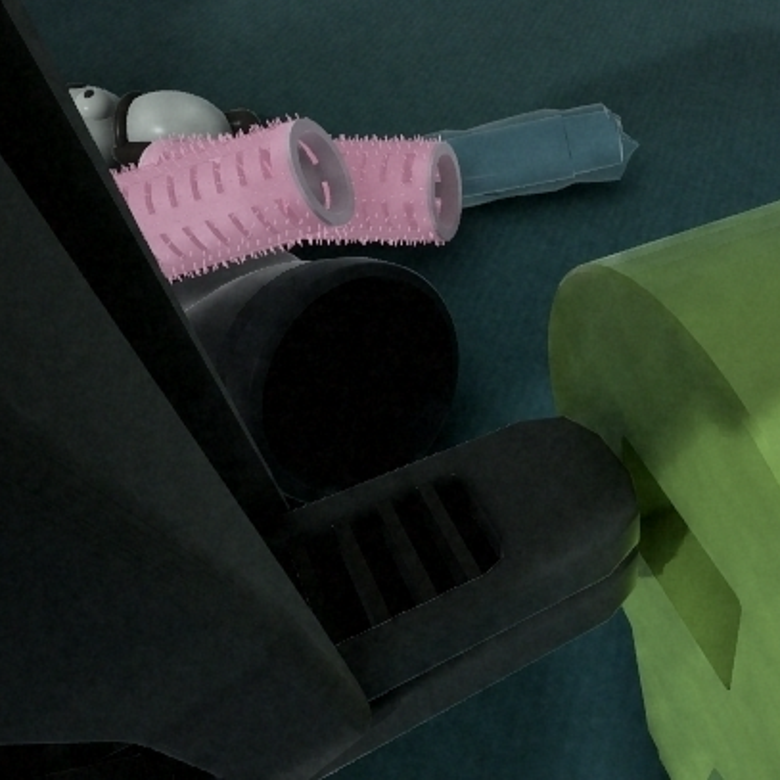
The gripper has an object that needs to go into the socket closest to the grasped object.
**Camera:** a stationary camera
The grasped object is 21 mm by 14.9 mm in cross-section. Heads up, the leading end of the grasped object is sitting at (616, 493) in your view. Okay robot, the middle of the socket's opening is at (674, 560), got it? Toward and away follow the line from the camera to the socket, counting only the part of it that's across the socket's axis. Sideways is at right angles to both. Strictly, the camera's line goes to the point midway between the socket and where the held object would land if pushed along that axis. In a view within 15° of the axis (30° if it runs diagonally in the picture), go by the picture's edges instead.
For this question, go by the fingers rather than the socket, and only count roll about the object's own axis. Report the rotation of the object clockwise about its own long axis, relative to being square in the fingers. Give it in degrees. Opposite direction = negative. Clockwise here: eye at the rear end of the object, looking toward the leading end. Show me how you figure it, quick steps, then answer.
Across its leading end, its midline runs from (586, 455) to (647, 534)
Square in the fingers, that would run from (587, 450) to (647, 539)
So it's rolled about 8° counterclockwise
=> -8

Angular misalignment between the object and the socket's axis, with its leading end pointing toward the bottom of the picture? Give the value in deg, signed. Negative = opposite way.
-1

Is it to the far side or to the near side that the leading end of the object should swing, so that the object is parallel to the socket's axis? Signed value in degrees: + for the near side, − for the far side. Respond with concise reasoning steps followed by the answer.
Leading end at (616, 493)
50 mm back along its center line: (137, 718)
If it were straight, that would be at (145, 707)
The difference has a component of 12.5 px to the near side
At about 3.14 px/mm, that's 12.5 / 3.14 = 4.0 mm
Its rear end leans asin(4.0 / 50) = 5° that way, so its leading end points to the far side
=> 5

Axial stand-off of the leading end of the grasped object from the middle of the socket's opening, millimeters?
3.3 mm

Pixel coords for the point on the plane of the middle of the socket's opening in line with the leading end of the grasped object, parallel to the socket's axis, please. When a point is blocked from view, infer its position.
(640, 482)

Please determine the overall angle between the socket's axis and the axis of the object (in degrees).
5
